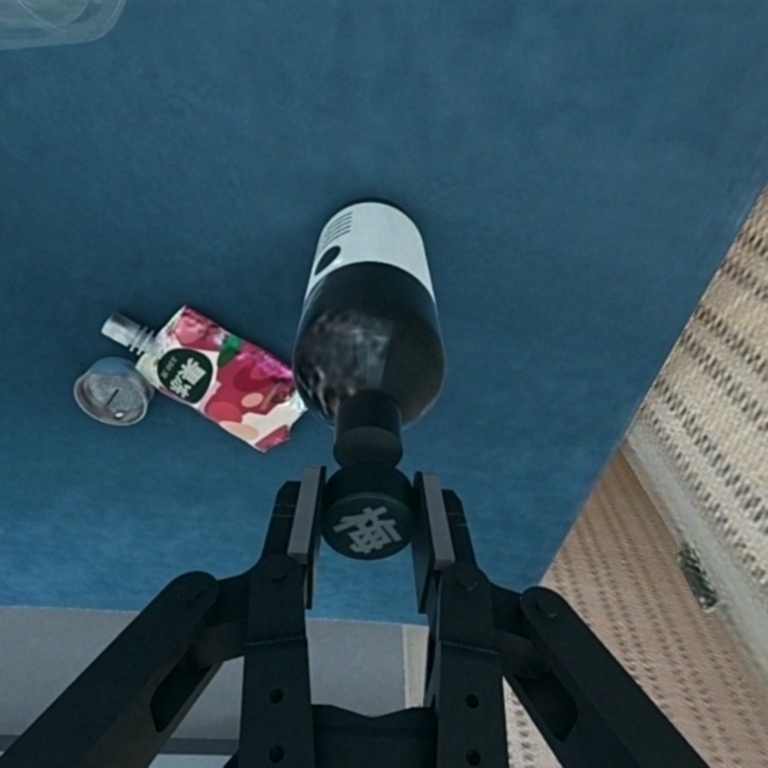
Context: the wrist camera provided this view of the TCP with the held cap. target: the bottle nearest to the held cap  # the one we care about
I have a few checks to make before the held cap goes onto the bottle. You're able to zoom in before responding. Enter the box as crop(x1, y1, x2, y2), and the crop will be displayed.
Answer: crop(280, 390, 480, 590)
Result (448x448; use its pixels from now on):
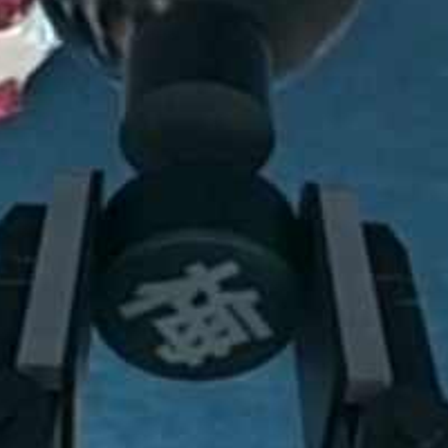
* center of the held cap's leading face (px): x=198, y=235
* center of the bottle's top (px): x=197, y=140
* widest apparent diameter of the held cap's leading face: 201 px
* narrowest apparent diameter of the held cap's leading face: 147 px
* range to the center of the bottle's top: 16.7 cm
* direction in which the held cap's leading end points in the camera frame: [-0.03, -0.52, 0.86]
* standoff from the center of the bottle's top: 12.4 mm
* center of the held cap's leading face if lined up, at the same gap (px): x=196, y=201
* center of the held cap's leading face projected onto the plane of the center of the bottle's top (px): x=199, y=173

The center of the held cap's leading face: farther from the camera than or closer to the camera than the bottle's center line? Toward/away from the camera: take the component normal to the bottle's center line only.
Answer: farther

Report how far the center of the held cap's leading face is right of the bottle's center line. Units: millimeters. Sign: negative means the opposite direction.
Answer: 0.4

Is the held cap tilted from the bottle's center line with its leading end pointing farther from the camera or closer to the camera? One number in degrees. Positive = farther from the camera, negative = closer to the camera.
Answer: 6

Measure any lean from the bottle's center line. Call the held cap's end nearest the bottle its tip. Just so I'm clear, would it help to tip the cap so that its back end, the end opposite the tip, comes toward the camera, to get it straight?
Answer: No
